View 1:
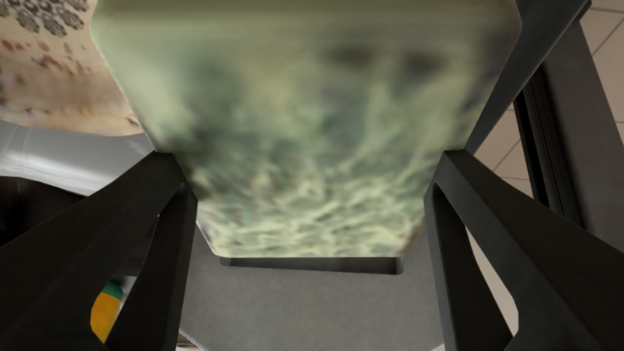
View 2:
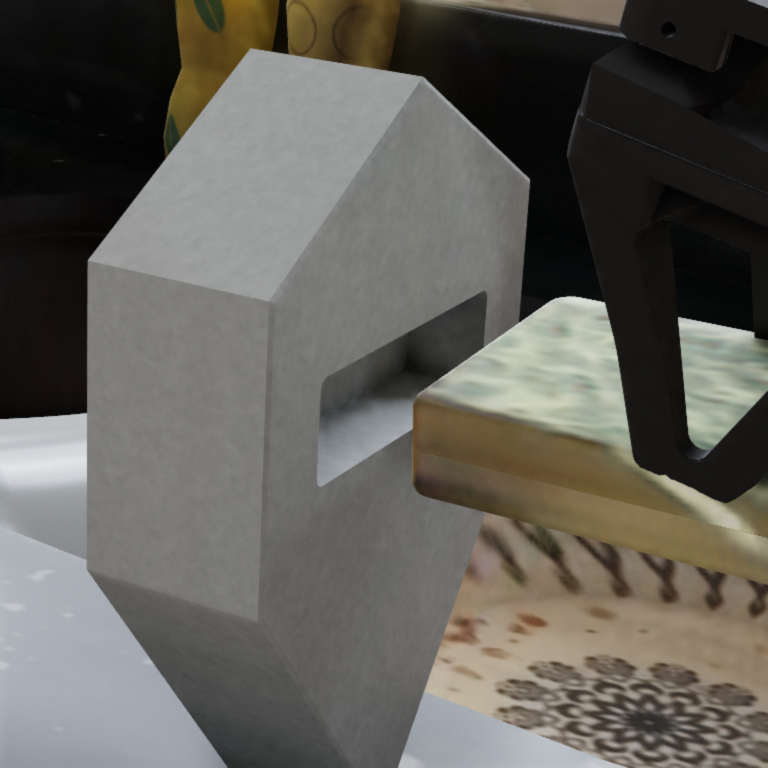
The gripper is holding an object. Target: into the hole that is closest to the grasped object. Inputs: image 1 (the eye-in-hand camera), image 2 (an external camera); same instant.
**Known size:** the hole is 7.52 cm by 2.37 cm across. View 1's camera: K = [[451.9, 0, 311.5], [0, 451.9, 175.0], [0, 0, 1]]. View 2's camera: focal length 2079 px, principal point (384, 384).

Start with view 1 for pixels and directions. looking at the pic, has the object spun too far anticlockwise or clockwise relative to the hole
anticlockwise
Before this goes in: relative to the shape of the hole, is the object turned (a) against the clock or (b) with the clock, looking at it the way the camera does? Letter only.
a
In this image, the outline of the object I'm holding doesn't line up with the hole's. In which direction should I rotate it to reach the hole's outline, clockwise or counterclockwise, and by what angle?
Clockwise, 3°.
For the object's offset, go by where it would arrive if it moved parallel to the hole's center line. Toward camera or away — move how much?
3.7 mm away from the camera.
